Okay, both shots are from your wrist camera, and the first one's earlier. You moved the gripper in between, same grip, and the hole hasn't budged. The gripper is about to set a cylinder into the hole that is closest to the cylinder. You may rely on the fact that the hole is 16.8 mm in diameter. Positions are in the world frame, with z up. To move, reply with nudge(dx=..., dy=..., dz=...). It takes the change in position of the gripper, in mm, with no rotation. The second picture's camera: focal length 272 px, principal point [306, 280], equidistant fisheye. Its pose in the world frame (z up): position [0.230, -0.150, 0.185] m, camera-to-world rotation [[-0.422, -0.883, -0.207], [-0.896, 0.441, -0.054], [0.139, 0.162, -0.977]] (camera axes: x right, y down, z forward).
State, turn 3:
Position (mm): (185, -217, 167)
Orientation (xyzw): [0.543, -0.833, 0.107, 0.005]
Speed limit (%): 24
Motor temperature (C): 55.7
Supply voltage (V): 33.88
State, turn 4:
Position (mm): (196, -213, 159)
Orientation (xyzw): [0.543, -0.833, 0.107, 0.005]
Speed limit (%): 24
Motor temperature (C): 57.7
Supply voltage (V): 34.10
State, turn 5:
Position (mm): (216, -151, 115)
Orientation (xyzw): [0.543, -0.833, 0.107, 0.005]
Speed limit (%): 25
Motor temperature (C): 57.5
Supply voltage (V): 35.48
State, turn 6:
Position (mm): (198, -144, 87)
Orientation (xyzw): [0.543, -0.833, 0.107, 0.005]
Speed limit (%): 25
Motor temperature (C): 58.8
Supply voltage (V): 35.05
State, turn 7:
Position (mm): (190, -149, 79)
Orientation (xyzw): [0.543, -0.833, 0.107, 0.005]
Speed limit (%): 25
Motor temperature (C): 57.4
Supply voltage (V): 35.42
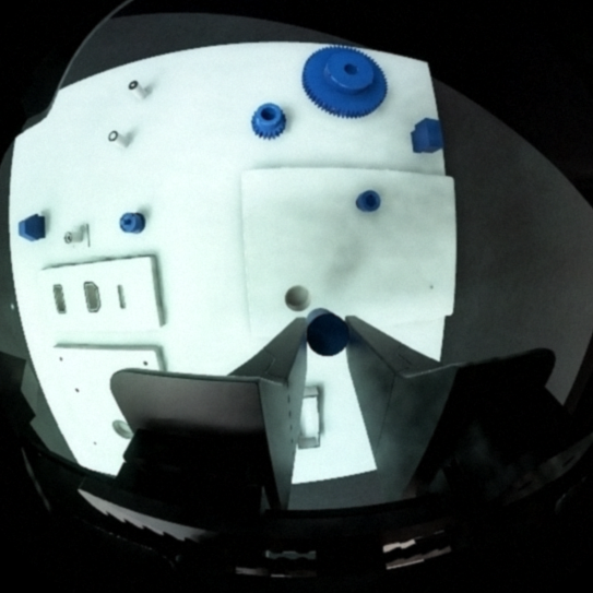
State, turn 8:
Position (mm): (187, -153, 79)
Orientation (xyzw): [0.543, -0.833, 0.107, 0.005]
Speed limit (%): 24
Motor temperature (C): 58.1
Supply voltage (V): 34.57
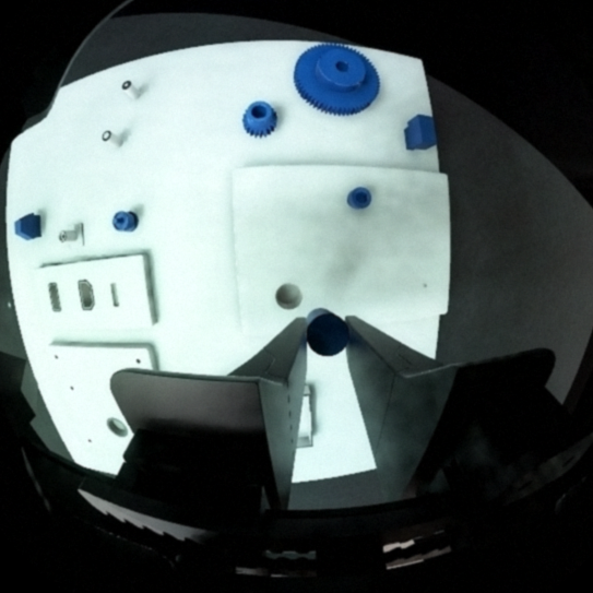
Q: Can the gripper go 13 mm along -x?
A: nudge(dx=-13, dy=0, dz=0)
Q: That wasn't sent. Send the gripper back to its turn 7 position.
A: nudge(dx=3, dy=4, dz=0)
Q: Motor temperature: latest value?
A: 58.1 C
